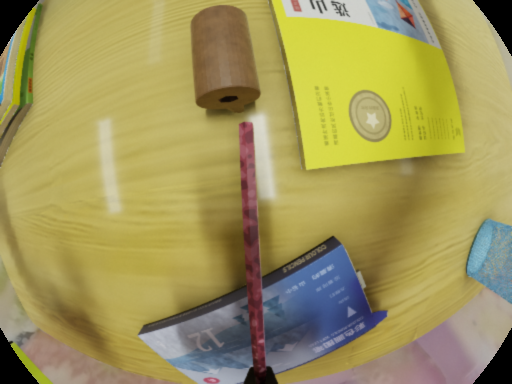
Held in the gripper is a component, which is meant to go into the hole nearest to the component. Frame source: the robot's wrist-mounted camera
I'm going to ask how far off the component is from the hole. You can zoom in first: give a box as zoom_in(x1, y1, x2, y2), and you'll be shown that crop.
zoom_in(190, 80, 300, 190)
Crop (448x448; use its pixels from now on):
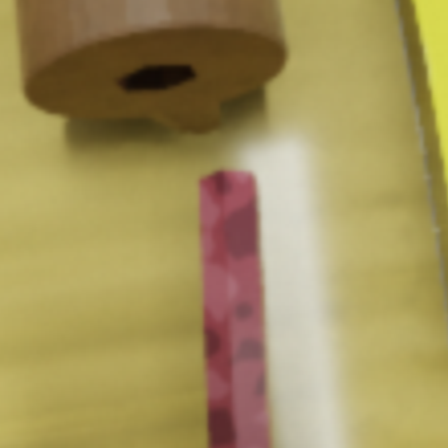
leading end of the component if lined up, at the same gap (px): (172, 190)
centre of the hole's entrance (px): (156, 78)
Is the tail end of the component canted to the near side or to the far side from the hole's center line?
near side
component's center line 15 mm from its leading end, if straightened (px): (248, 311)
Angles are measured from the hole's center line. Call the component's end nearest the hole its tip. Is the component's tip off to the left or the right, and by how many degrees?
The right, 6°
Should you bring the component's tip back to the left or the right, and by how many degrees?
The left, 6°
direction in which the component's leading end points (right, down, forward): [-0.05, -0.99, 0.09]
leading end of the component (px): (229, 182)
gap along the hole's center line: 13.8 mm
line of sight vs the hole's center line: 71°
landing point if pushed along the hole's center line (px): (212, 70)
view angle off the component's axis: 65°
